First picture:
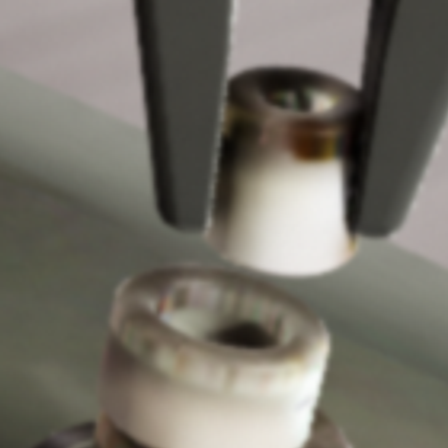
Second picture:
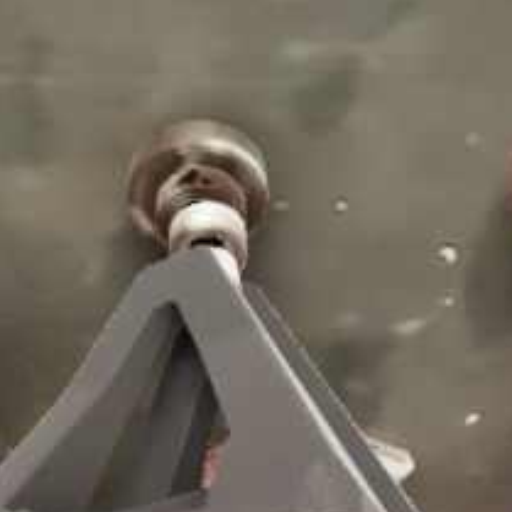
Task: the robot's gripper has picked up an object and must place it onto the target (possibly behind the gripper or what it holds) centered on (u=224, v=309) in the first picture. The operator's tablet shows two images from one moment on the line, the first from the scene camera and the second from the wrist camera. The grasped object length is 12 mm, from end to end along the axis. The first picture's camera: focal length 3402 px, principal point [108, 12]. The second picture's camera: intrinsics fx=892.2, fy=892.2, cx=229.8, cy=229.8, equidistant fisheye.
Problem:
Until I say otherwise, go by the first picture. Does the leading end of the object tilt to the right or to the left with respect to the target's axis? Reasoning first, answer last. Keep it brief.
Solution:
Leading end at [277, 245]
10 mm back along its center line: [294, 118]
If it were straight, that would be at [306, 119]
The difference has a component of 12.0 px to the left
At about 14.25 px/mm, that's 12.0 / 14.25 = 0.8 mm
Its rear end leans asin(0.8 / 10) = 5° that way, so its leading end points to the right
Final answer: Right
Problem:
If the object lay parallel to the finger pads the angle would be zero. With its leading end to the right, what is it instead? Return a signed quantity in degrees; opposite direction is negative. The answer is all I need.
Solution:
0
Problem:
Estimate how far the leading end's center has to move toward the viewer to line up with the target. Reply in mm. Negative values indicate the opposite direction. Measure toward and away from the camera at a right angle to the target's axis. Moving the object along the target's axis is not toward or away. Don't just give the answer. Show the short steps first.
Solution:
The first picture: leading end at [277, 245], target at [224, 309]
The second picture: leading end at [207, 266], target at [207, 257]
Let g be the gap along the axis, d the offset away from the first picture's camera, and s the offset to the right in the first picture
s ≈ 2.6 mm
In the first picture it looks 5.3 mm out along the axis: 0.9 g + 0.43 d = 5.3
In the second picture it looks 0.0 mm across the axis (right is positive): -0.91 d - 0.42 s = 0.0
Solving: g = 6.5 mm, d = -1.2 mm
Final answer: -1.2
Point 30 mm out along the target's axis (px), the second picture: [208, 363]
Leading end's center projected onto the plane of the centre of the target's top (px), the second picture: [207, 246]
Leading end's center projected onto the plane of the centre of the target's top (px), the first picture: [258, 325]
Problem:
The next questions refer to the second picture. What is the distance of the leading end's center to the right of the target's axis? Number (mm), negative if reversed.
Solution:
0.0
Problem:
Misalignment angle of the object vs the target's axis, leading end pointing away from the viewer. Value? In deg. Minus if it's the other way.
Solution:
-4
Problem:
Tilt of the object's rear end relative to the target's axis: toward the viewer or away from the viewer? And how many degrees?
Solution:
Away, 4°
